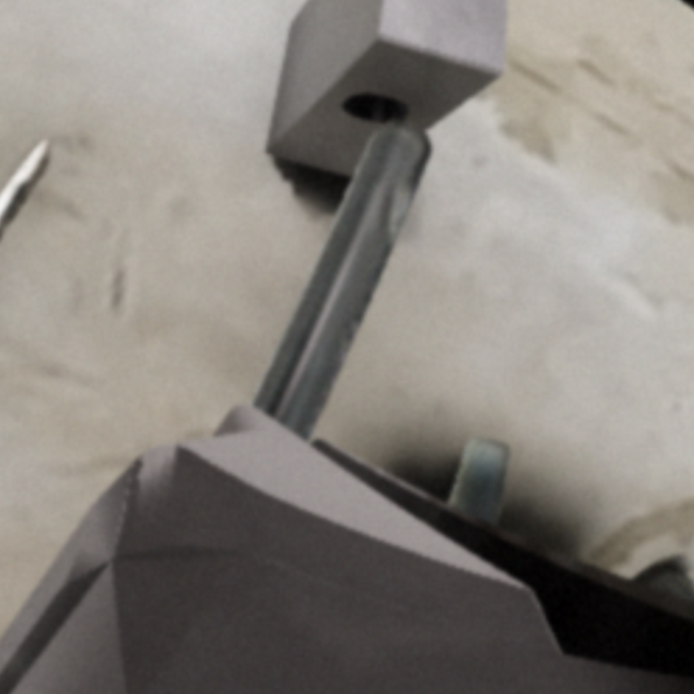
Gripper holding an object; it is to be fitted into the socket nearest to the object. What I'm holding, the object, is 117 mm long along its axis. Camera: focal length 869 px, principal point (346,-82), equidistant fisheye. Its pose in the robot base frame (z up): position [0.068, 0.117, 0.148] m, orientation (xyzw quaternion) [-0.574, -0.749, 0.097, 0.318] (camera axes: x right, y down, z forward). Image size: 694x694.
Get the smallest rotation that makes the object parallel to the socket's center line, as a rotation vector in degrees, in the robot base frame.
[0, -4, 14]

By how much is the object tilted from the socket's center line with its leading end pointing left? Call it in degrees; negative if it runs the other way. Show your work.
Leading end at (407,129)
30 mm back along its center line: (328,314)
If it were straight, that would be at (382,328)
The difference has a component of 55.7 px left
At about 7.46 px/mm, that's 55.7 / 7.46 = 7.5 mm
Its back end leans asin(7.5 / 30) = 14° that way, so its leading end points right
Final answer: -14

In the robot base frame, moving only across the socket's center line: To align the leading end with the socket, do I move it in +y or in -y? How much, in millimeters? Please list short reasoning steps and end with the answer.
Move right ≈ -5.1 mm, along [0.00, 0.93, 0.36]
Move away from the camera ≈ 3.7 mm, along [0.00, 0.36, -0.93]
y: -5.1 × 0.93 + 3.7 × 0.36 = -3.4 mm
Final answer: 3.4 mm -y

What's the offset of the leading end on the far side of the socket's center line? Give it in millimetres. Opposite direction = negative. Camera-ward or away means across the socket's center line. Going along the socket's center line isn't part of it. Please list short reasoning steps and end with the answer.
Leading end at (407,129), socket at (375,108)
Gap along the axis ≈ 4.4 mm
Pushed straight in, it lands at (410,103)
Its miss has a component of 10.0 px towards the camera
Scale that way ≈ 2.69 px/mm
Offset = 10.0 / 2.69 = 3.7 mm
Final answer: -3.7

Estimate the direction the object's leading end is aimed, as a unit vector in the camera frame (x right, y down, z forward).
[0.38, -0.73, 0.57]
